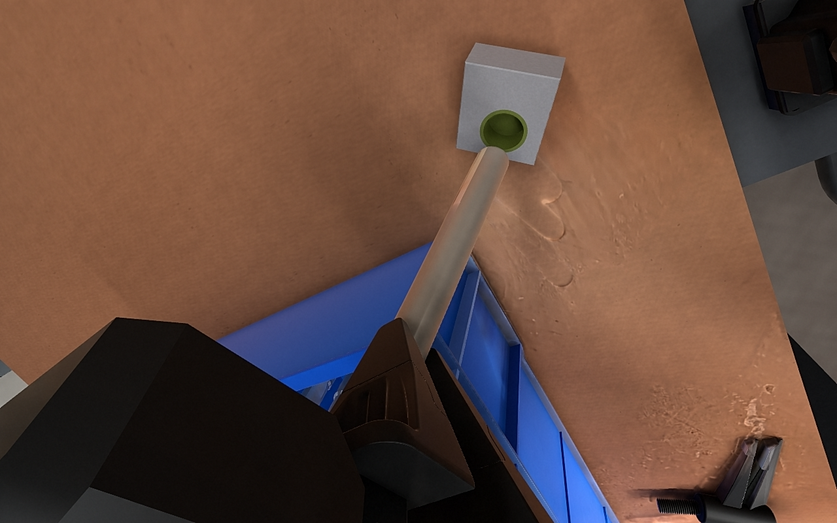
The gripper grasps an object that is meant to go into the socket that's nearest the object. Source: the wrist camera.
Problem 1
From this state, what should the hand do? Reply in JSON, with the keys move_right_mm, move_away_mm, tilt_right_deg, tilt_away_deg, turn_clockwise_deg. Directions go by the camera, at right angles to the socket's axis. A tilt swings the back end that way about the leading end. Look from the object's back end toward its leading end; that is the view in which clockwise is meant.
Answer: {"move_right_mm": 0.1, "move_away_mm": -1.7, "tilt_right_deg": 4, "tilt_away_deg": -5, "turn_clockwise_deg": 0}

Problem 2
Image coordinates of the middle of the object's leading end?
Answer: [493, 158]

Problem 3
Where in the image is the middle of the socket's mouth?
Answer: [503, 132]

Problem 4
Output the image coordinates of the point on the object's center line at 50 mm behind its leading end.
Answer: [463, 223]

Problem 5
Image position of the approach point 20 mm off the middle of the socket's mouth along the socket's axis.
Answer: [495, 152]

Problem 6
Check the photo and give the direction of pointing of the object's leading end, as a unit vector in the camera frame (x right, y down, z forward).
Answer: [0.39, -0.77, 0.50]

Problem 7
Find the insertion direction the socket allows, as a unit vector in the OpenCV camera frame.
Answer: [0.32, -0.75, 0.58]

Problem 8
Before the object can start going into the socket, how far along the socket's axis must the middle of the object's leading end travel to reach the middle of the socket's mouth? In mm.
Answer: 23 mm

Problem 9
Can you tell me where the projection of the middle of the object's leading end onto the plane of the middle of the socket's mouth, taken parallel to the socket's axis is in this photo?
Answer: [502, 134]
